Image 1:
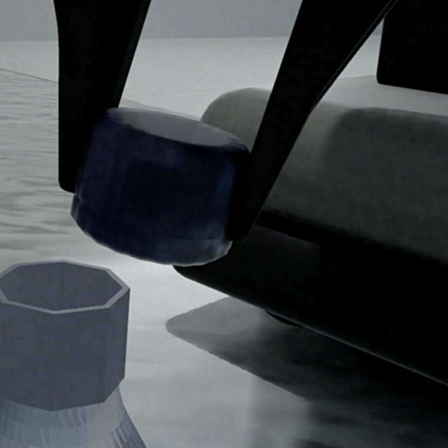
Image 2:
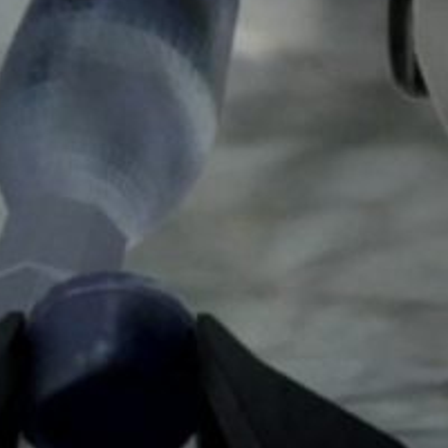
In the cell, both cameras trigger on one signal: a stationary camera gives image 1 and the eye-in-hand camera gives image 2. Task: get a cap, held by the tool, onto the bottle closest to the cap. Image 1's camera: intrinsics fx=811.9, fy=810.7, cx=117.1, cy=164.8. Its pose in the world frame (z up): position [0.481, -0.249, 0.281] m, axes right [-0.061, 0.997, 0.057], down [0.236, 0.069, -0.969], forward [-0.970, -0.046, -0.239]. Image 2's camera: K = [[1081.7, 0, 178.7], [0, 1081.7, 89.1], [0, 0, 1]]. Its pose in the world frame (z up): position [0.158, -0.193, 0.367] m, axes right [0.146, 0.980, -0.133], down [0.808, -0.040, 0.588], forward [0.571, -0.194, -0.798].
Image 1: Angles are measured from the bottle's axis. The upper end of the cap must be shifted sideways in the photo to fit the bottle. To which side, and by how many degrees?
Left, 9°
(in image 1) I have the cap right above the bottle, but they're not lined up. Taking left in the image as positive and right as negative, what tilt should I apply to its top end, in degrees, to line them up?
9°
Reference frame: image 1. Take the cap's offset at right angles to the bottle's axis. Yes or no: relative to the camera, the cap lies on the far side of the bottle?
Yes
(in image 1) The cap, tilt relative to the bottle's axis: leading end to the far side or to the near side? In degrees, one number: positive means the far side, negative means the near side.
1
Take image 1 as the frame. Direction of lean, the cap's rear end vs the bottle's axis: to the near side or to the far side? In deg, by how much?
1° to the near side
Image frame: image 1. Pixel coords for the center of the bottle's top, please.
(59, 284)
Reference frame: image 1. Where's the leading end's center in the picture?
(148, 235)
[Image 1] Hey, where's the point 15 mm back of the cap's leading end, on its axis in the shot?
(164, 169)
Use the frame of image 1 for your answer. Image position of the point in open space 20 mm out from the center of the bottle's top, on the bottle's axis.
(62, 192)
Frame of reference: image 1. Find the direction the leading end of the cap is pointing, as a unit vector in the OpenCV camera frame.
[-0.22, 0.94, 0.25]
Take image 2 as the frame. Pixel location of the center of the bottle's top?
(44, 310)
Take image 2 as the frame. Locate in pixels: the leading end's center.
(111, 325)
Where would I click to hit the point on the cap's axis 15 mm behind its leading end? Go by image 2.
(109, 386)
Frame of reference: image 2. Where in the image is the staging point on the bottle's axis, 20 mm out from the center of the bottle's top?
(20, 386)
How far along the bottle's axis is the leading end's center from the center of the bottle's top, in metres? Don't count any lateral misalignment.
0.0099 m
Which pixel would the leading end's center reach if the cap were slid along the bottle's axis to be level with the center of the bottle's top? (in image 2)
(119, 288)
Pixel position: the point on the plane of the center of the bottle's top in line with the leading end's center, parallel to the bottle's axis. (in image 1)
(145, 279)
